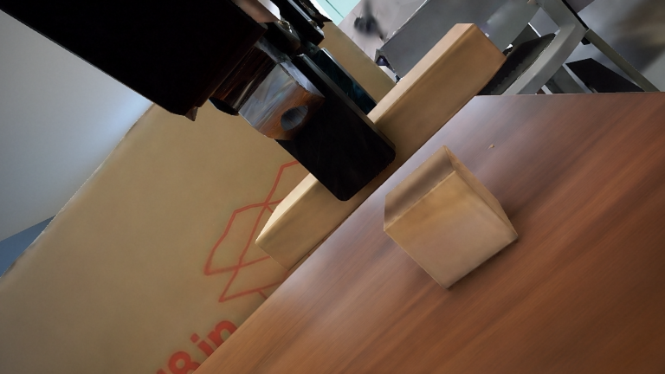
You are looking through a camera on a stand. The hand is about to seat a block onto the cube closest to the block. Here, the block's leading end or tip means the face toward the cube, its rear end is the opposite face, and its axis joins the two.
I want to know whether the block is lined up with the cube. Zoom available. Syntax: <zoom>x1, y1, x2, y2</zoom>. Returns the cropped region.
<zoom>270, 0, 620, 350</zoom>
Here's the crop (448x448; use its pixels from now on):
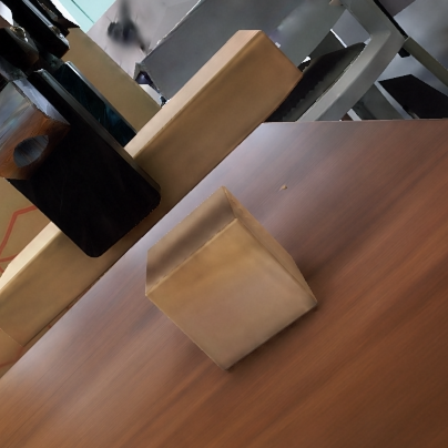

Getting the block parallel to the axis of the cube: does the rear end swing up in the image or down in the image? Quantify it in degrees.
up, 1°
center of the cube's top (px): (185, 236)
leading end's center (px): (149, 212)
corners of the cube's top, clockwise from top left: (145, 250), (223, 182), (237, 217), (142, 296)
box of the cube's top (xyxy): [142, 182, 237, 296]
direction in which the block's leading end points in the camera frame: [0.73, 0.67, 0.16]
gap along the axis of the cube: 11 mm
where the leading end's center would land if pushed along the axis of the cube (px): (181, 243)
